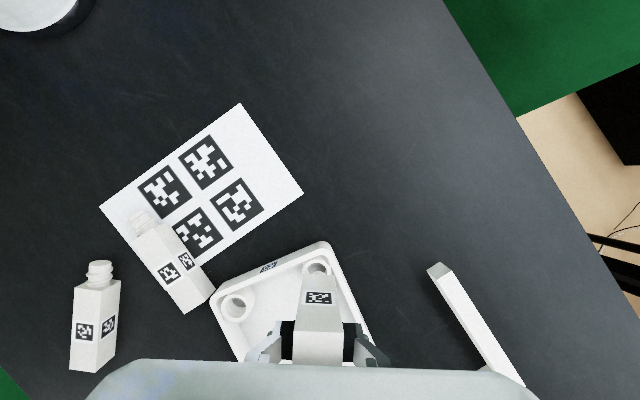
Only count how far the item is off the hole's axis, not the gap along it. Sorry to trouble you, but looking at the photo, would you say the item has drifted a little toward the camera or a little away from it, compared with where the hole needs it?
away
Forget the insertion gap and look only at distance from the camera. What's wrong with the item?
Too far from the camera.
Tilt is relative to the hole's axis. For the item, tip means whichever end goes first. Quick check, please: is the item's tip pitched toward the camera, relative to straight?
No
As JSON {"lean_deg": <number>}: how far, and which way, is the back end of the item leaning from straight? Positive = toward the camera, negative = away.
{"lean_deg": 3}
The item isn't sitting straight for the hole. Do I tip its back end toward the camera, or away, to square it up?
Away
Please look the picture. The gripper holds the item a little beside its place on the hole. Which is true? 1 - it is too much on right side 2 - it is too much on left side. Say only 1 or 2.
1
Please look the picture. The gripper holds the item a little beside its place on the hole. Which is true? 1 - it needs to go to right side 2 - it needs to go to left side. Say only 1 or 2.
2
